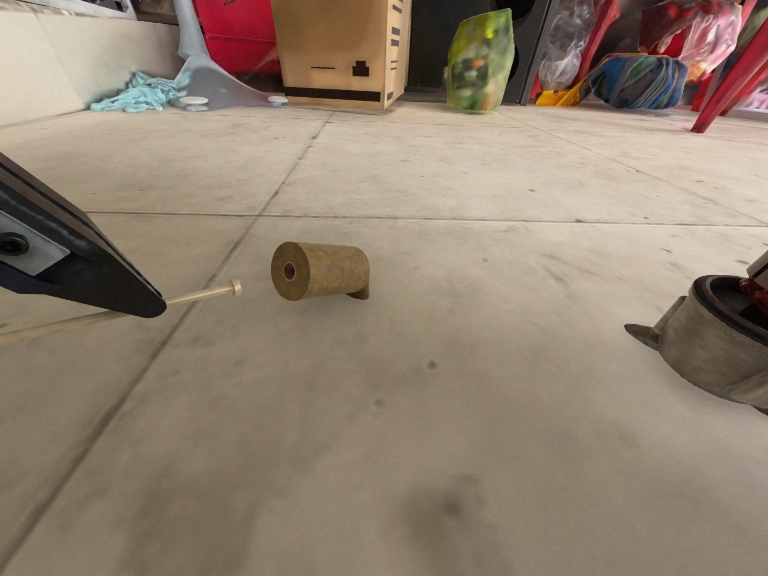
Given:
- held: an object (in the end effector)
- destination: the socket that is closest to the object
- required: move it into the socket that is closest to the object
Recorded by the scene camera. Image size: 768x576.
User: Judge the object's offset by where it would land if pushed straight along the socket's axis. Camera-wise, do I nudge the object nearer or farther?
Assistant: nearer

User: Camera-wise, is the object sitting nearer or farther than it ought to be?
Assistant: farther

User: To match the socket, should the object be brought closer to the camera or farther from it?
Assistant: Closer

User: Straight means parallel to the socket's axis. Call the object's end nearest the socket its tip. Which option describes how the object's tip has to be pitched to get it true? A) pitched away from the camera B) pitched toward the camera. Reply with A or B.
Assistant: A

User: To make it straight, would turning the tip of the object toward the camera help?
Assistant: No

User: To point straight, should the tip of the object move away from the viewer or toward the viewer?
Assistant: away

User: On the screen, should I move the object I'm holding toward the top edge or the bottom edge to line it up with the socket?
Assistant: top

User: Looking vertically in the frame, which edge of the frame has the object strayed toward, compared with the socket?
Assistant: The bottom edge

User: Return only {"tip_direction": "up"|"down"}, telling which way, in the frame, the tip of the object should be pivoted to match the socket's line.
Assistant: {"tip_direction": "down"}
